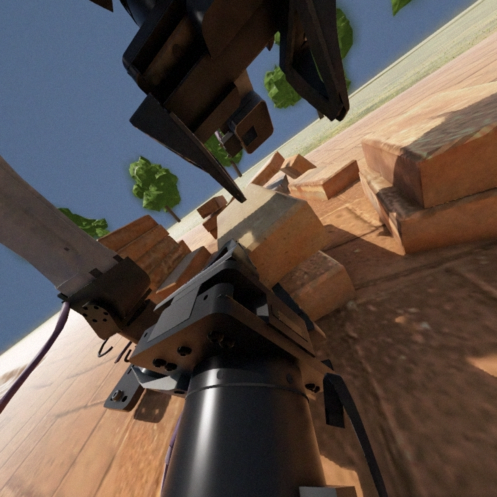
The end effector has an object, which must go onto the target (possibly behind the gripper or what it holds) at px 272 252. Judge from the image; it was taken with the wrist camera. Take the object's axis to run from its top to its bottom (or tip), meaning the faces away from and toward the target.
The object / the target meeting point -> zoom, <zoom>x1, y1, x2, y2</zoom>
<zoom>210, 160, 380, 330</zoom>
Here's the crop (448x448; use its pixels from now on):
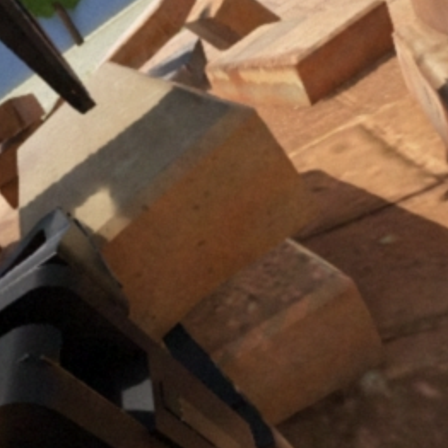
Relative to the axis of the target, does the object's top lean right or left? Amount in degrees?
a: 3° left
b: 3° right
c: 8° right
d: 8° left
d
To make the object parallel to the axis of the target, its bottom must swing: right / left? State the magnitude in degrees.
8° left
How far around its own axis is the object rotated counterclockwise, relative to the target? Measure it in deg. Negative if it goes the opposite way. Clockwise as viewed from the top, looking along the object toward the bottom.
-1
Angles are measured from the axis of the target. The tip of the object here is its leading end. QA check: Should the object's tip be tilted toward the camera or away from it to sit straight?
The tip should be tilted 5° toward the camera.
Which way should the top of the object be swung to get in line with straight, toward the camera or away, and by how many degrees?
Away from the camera, 5°
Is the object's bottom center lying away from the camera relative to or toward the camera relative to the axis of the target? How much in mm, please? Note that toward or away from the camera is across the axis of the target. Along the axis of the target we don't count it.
0.6 mm away
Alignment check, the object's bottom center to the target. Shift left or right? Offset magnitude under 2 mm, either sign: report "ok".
ok
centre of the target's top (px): [165, 242]
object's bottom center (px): [137, 199]
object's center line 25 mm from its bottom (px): [109, 169]
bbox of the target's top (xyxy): [85, 164, 344, 403]
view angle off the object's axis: 63°
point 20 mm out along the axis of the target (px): [148, 217]
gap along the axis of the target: 33.4 mm
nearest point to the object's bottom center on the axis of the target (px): [137, 200]
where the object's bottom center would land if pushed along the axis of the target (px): [166, 241]
